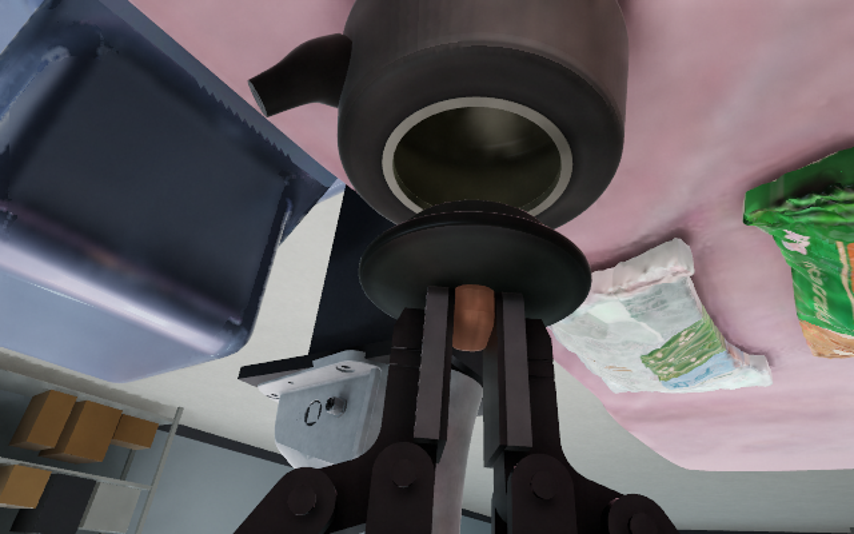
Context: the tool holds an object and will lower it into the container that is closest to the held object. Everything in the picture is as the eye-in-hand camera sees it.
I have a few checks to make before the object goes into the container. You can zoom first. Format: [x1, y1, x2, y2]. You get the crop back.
[360, 0, 730, 370]
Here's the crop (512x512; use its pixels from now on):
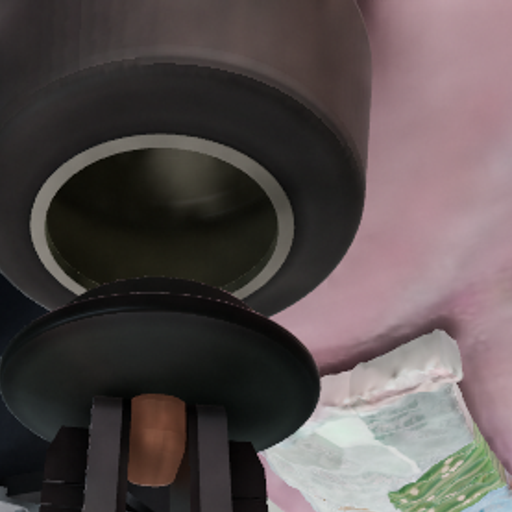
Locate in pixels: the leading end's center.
(157, 343)
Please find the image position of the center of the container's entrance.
(159, 240)
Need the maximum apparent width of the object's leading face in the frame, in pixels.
213
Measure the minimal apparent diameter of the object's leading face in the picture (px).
121
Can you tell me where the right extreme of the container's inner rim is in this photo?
(277, 243)
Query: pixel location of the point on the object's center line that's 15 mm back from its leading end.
(154, 409)
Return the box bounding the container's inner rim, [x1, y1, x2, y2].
[45, 148, 278, 309]
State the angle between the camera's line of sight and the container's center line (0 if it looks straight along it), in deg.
48
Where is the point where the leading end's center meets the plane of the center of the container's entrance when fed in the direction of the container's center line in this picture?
(162, 231)
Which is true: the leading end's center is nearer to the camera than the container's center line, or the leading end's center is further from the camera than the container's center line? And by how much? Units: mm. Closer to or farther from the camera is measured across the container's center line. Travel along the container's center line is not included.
3 mm nearer
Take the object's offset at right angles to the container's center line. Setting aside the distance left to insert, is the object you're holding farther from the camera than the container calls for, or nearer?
Nearer
